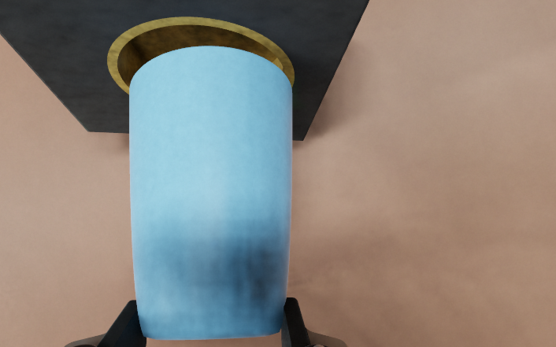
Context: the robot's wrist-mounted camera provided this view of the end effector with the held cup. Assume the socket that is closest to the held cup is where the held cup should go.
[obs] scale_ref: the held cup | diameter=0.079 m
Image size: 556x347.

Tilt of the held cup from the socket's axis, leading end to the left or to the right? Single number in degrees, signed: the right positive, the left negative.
-3
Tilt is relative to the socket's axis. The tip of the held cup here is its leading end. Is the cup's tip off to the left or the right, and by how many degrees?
The left, 3°
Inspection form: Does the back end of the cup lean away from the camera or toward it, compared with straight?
The back end leans 5° toward the camera.
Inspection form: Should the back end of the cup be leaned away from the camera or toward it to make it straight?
The back end should be leaned 5° away from the camera.
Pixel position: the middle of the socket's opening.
[202, 79]
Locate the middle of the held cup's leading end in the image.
[212, 99]
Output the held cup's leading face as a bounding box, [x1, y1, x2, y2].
[129, 44, 291, 135]
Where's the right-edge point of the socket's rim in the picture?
[283, 87]
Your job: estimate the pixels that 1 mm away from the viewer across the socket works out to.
1.0
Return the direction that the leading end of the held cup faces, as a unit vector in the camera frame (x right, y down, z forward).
[-0.03, -0.93, 0.36]
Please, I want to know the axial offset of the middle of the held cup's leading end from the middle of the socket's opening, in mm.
11
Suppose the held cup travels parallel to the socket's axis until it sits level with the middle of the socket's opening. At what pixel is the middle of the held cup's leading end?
[213, 80]
